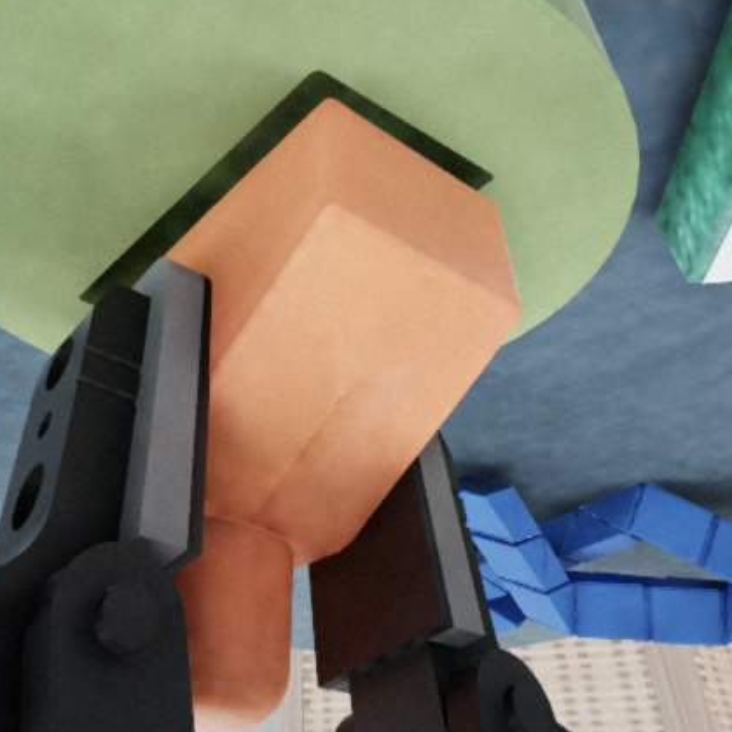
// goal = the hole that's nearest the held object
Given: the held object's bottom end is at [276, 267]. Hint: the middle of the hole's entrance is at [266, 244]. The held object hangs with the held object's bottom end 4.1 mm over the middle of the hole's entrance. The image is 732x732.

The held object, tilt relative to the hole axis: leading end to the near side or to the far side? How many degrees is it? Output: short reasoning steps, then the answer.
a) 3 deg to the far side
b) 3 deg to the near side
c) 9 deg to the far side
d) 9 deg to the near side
Leading end at [276, 267]
50 mm back along its center line: [259, 631]
If it were straight, that would be at [274, 636]
The difference has a component of 4.6 px to the near side
At about 1.92 px/mm, that's 4.6 / 1.92 = 2.4 mm
Its tail end leans asin(2.4 / 50) = 3° that way, so its leading end points to the far side
Final answer: a
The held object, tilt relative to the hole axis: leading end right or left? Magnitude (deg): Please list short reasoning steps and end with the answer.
Leading end at [276, 267]
50 mm back along its center line: [259, 631]
If it were straight, that would be at [274, 636]
The difference has a component of 15.7 px left
At about 9.04 px/mm, that's 15.7 / 9.04 = 1.7 mm
Its tail end leans asin(1.7 / 50) = 2° that way, so its leading end points right
Final answer: right, 2 deg
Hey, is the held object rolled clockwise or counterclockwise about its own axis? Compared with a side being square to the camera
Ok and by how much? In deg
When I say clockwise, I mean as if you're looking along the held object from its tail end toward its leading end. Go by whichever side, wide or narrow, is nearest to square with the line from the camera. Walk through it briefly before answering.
Across its leading end, its midline runs from [191, 226] to [352, 303]
Square to the camera, that would run from [176, 262] to [376, 271]
So it's rolled about 35° clockwise
Final answer: clockwise, 35 deg
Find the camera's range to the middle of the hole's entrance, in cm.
12.1 cm
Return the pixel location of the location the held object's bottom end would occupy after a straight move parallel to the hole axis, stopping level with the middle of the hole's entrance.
[276, 246]
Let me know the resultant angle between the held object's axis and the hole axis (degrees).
3 deg
